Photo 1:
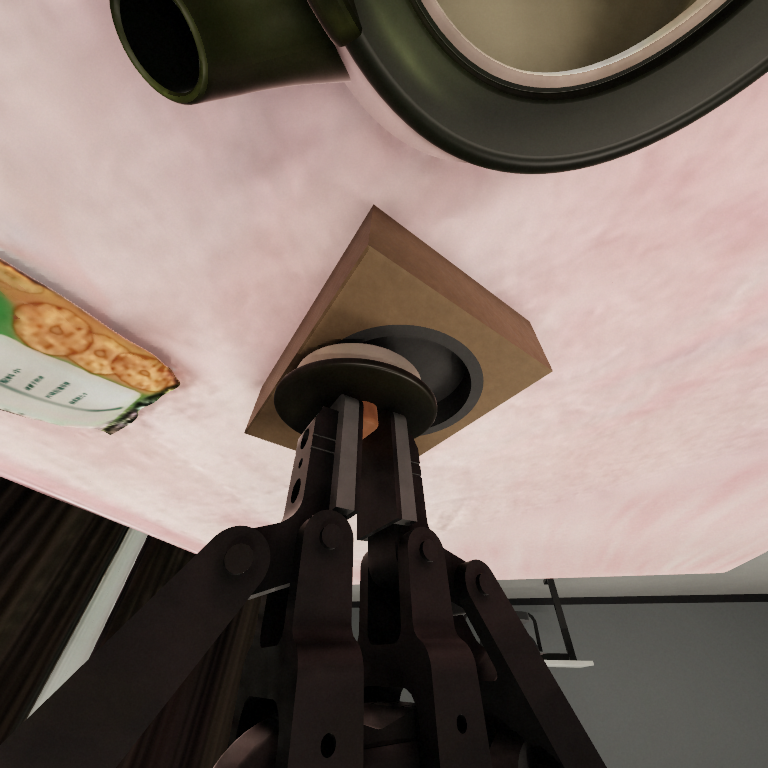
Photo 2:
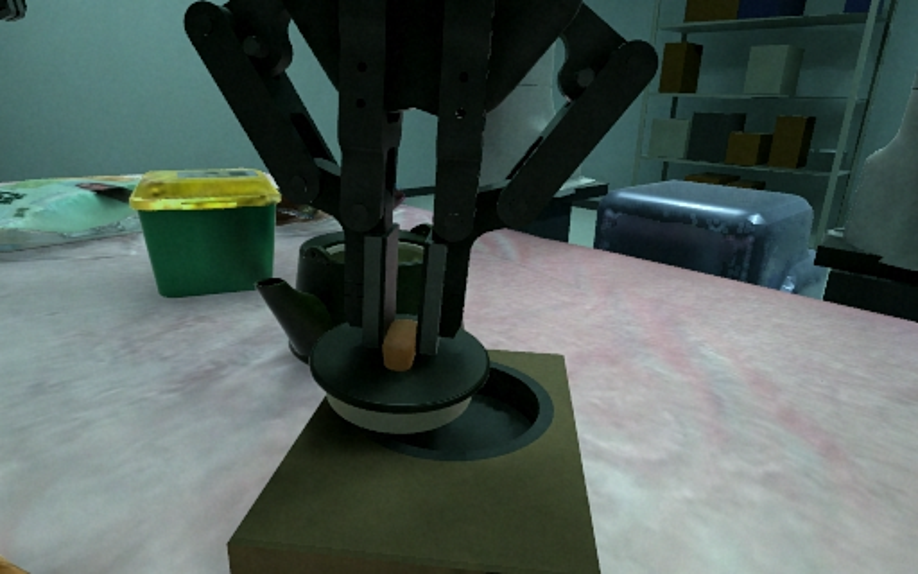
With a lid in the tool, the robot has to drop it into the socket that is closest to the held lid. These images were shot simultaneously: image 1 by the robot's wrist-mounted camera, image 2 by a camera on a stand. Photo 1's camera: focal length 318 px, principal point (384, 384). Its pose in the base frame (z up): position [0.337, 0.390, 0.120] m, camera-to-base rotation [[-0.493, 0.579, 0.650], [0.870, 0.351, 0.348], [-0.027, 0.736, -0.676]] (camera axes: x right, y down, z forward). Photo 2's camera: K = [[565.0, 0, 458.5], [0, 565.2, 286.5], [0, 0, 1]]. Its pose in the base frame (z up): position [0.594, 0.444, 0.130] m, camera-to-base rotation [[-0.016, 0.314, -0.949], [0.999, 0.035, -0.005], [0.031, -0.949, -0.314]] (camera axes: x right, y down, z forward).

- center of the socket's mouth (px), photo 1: (398, 392)
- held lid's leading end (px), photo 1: (358, 385)
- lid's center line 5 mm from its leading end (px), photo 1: (357, 395)
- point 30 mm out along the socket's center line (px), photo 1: (398, 455)
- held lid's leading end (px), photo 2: (399, 388)
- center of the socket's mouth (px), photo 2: (451, 399)
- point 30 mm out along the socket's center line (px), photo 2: (454, 318)
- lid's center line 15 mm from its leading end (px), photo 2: (401, 350)
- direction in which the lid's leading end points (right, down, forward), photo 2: [-0.08, 0.91, 0.40]
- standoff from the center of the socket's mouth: 4 mm
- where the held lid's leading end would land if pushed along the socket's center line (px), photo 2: (399, 398)
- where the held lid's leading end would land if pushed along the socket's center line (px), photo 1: (359, 377)

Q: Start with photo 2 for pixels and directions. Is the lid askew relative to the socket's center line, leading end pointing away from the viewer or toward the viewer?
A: away

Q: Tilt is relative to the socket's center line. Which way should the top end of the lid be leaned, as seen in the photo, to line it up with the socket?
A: Left

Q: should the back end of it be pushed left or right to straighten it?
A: left

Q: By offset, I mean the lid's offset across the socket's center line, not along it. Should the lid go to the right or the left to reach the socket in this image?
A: The right

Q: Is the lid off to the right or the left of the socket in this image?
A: The left
